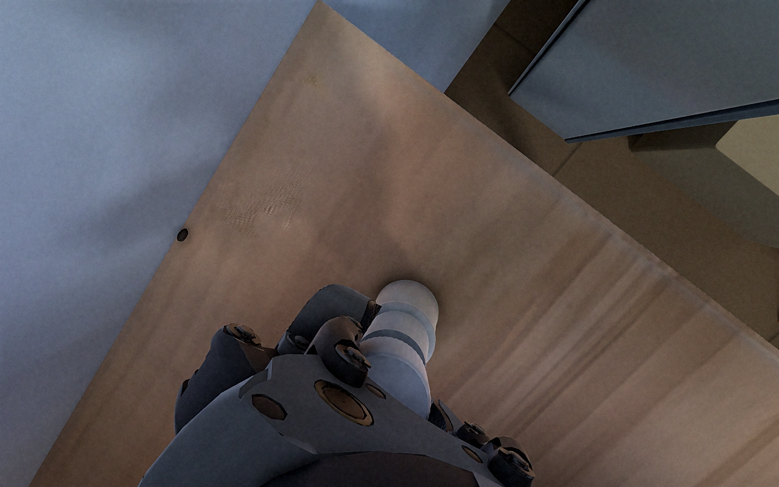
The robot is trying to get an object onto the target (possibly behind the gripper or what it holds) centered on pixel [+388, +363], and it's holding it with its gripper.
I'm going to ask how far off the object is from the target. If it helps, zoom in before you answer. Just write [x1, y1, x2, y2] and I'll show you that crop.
[280, 250, 460, 430]
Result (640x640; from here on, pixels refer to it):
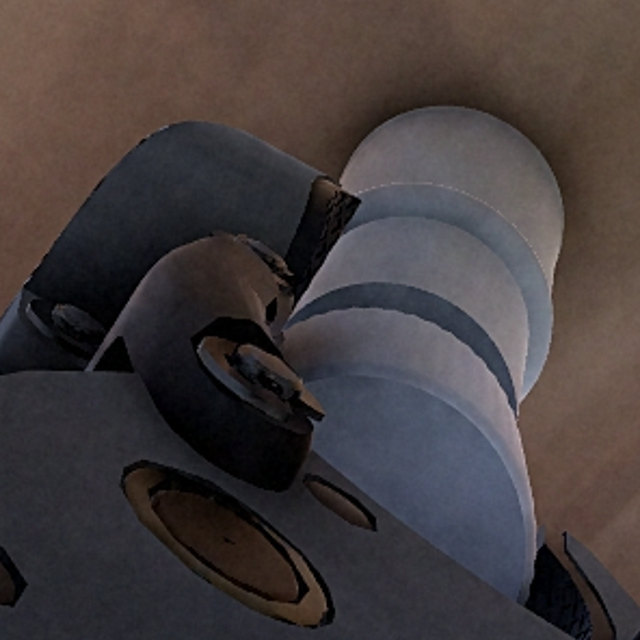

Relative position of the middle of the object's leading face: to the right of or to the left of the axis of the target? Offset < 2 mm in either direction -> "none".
none

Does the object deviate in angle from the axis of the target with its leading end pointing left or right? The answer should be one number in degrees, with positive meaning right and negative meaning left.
-4

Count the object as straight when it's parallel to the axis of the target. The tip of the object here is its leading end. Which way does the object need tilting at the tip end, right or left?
Right

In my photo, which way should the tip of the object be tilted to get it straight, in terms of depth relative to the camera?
Toward the camera

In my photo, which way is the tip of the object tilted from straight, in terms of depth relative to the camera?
Away from the camera

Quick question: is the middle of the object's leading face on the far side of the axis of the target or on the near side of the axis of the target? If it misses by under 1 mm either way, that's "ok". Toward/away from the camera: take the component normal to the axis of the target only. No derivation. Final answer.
far side

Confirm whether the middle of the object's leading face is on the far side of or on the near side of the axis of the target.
far side

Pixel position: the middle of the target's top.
(387, 404)

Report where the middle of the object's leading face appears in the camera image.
(365, 463)

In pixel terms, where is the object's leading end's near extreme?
(412, 314)

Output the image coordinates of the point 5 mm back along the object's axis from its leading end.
(364, 478)

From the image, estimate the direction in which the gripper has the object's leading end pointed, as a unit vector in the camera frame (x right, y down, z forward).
[0.02, -0.01, 1.00]

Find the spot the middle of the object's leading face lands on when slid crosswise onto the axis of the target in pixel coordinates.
(372, 448)

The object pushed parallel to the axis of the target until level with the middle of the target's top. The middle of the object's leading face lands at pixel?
(380, 419)
